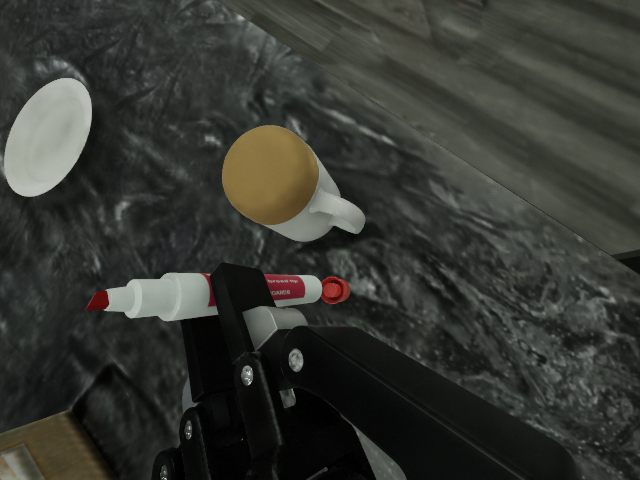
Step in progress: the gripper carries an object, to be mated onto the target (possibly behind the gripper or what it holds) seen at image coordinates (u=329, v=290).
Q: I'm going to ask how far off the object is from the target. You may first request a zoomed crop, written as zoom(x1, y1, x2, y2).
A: zoom(270, 230, 370, 330)
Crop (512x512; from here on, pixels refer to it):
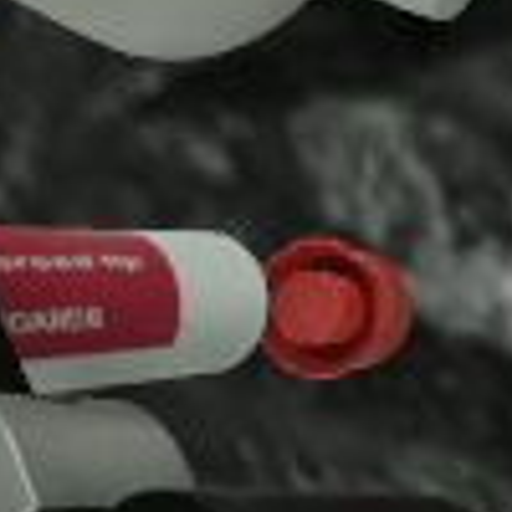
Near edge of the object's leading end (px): (270, 304)
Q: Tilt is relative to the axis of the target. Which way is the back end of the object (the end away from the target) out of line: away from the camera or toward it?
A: Away from the camera
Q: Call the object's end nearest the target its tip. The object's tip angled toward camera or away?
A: toward
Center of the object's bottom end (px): (212, 301)
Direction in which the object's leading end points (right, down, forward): [0.53, 0.12, 0.84]
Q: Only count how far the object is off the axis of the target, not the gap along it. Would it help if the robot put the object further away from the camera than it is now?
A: No
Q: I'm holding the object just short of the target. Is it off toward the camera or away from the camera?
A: It's off away from the camera.
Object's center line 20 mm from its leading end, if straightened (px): (152, 299)
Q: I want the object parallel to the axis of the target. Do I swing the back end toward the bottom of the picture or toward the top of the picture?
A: Up
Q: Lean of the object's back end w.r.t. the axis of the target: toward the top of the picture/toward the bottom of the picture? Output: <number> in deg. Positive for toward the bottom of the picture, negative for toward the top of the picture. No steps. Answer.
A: 2.6
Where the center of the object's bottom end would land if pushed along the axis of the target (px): (246, 302)
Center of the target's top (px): (307, 307)
